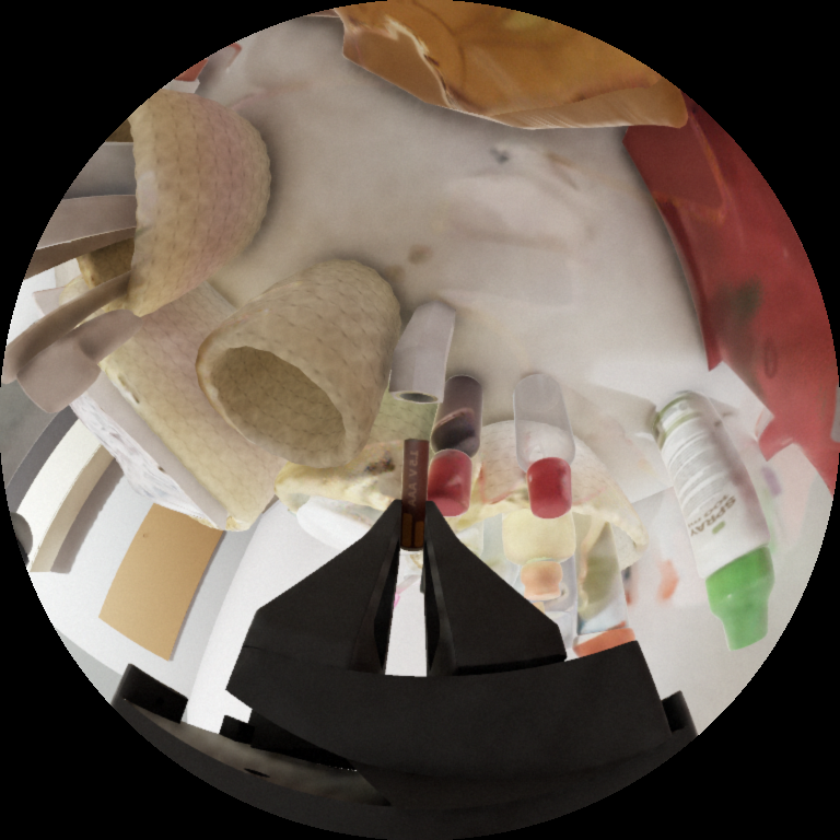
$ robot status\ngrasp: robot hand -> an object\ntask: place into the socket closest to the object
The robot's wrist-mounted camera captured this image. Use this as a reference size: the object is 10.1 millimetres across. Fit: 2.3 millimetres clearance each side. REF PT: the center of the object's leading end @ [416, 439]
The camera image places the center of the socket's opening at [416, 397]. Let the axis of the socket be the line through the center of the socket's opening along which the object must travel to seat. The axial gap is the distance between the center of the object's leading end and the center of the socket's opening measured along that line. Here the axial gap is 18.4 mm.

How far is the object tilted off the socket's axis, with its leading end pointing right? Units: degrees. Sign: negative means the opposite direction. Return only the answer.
-3.3

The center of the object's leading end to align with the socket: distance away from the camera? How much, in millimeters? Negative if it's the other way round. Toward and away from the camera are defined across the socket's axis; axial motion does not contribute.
+7

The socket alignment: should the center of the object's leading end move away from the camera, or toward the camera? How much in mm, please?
Away, 7 mm
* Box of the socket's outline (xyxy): [399, 393, 434, 401]
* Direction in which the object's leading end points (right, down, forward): [0.04, -0.99, 0.13]
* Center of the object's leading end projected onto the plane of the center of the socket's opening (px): [421, 394]
